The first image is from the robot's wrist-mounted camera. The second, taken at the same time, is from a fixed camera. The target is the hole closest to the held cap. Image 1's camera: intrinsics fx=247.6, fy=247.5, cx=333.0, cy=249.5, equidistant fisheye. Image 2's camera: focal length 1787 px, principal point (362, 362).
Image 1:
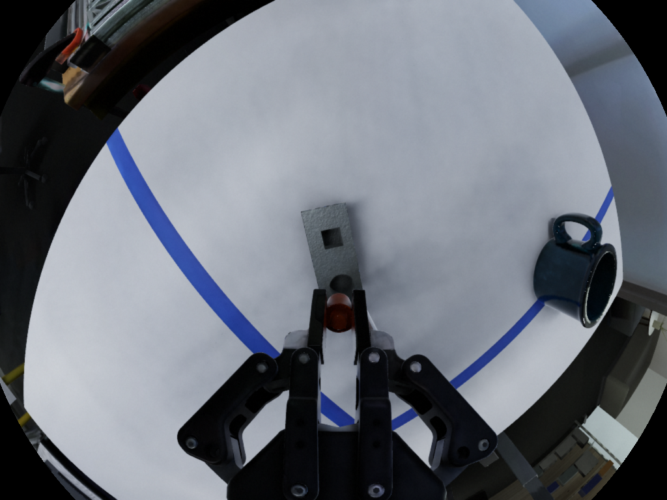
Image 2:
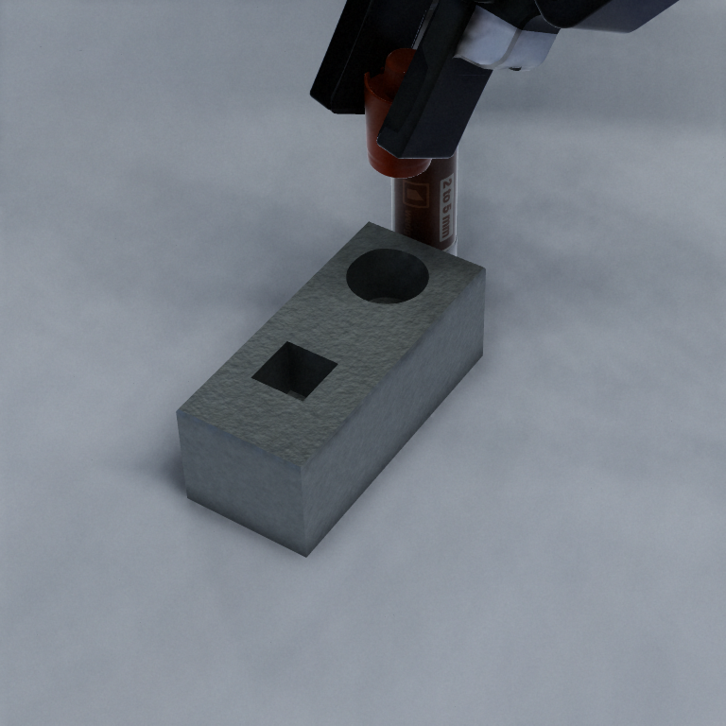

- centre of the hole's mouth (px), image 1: (342, 286)
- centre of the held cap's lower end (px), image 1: (338, 303)
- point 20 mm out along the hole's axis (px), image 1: (345, 295)
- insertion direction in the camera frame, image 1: [-0.07, -0.17, 0.98]
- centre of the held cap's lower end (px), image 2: (399, 157)
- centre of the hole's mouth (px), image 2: (387, 275)
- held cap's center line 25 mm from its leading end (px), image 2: (405, 71)
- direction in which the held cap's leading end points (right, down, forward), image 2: [-0.04, 0.67, 0.74]
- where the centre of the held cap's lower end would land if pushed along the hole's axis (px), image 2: (400, 293)
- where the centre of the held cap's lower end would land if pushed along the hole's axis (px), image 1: (333, 283)

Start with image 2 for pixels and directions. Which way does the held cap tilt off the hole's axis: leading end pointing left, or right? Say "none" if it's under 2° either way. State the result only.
left

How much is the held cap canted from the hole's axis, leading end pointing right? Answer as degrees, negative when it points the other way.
-4

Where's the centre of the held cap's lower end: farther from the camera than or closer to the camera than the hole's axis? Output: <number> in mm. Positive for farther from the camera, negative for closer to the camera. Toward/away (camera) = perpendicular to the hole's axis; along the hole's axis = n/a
-6.8

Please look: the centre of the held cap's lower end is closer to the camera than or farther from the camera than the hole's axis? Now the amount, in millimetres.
closer, 6.8 mm

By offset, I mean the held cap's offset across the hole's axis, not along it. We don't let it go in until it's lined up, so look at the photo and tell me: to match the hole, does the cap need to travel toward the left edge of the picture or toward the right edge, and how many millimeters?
Toward the left edge, 3.2 mm

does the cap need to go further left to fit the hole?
yes

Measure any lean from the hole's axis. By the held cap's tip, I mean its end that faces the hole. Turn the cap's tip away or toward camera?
toward

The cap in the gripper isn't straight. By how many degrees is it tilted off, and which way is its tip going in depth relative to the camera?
4°, tip away from the camera
